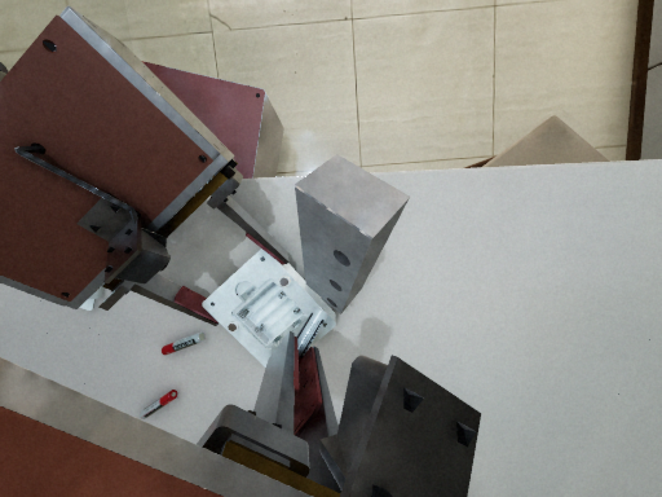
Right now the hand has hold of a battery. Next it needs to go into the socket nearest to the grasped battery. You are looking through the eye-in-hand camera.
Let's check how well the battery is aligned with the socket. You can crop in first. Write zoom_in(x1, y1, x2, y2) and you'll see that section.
zoom_in(240, 250, 370, 380)
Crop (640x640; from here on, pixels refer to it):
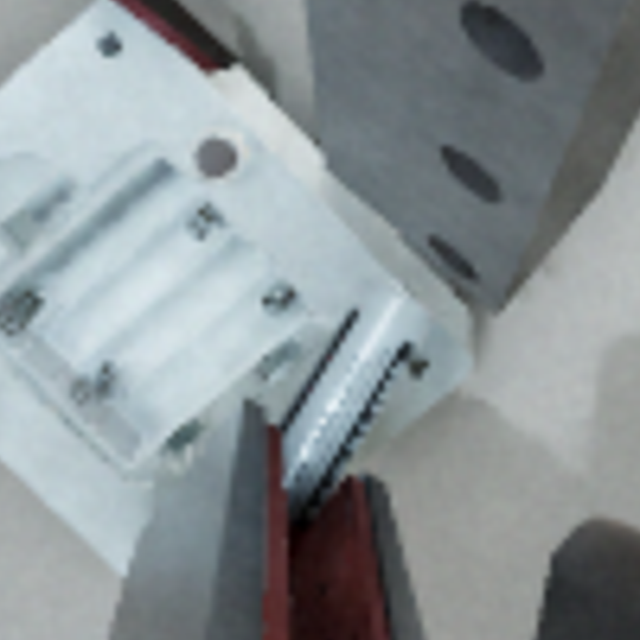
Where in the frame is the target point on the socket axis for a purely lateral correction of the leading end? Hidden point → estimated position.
(387, 269)
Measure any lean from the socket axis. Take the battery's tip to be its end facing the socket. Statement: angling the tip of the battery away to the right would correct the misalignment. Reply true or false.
true
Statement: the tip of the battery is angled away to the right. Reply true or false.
false
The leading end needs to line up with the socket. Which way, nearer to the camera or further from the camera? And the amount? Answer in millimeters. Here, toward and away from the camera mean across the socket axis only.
Hard to tell from this view: somewhere between 14 mm nearer and 2 mm nearer. I'd look again from closer, or from another side.
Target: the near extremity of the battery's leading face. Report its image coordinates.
(406, 293)
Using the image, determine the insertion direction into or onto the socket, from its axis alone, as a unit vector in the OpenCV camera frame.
[0.64, -0.64, 0.42]
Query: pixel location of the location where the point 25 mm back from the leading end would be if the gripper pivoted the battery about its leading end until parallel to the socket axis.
(268, 449)
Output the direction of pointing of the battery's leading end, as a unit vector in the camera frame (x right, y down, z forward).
[0.52, -0.80, 0.31]
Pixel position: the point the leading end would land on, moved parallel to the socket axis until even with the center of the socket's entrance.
(485, 201)
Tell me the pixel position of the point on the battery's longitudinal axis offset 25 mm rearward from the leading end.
(296, 470)
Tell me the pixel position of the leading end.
(404, 294)
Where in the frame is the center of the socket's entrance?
(471, 175)
